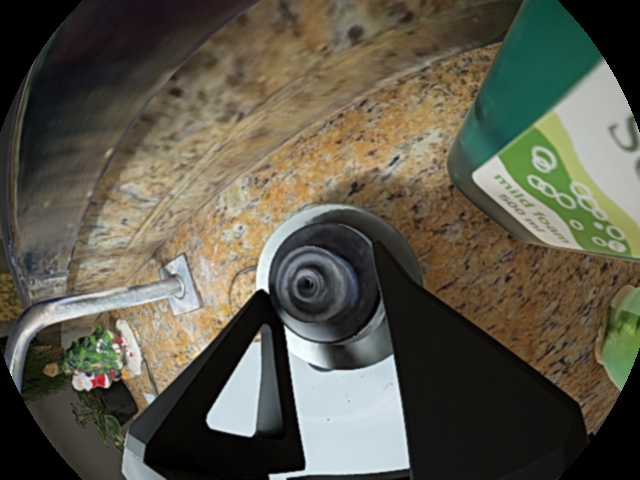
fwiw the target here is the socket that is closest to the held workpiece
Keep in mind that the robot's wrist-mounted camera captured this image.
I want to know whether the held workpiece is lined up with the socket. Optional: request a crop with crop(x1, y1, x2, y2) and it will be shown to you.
crop(180, 170, 410, 400)
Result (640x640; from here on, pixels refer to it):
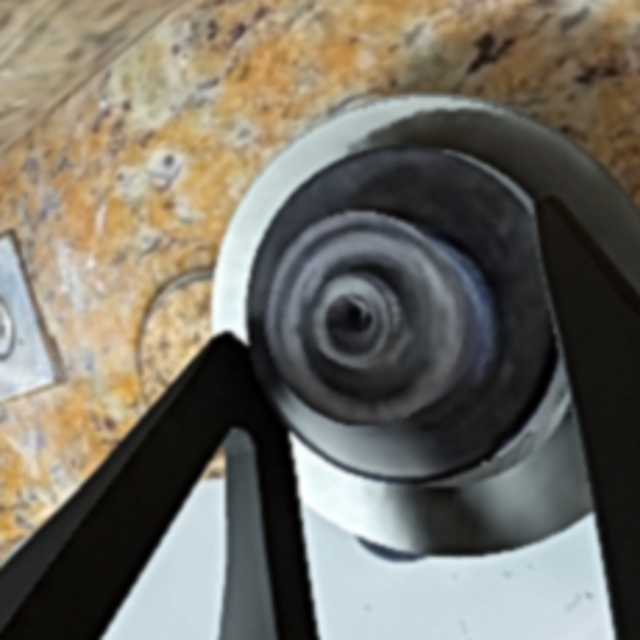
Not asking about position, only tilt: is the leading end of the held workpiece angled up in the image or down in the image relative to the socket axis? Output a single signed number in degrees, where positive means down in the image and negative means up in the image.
10
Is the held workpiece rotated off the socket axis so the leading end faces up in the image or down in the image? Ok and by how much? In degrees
down, 10 degrees
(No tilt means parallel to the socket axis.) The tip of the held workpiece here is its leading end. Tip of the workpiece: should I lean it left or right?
Left.
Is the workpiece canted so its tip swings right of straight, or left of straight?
Right
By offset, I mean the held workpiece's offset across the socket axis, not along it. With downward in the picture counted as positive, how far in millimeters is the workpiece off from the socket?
-7 mm
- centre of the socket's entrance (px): (421, 347)
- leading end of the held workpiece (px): (405, 314)
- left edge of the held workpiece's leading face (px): (262, 301)
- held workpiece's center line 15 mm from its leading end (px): (362, 319)
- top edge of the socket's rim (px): (422, 189)
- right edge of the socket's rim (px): (580, 357)
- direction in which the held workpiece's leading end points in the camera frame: [0.38, 0.13, 0.92]
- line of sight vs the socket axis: 22 degrees
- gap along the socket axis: 8 mm
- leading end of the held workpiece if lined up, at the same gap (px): (407, 360)
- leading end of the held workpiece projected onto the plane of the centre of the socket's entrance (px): (419, 303)
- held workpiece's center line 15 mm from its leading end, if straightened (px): (369, 340)
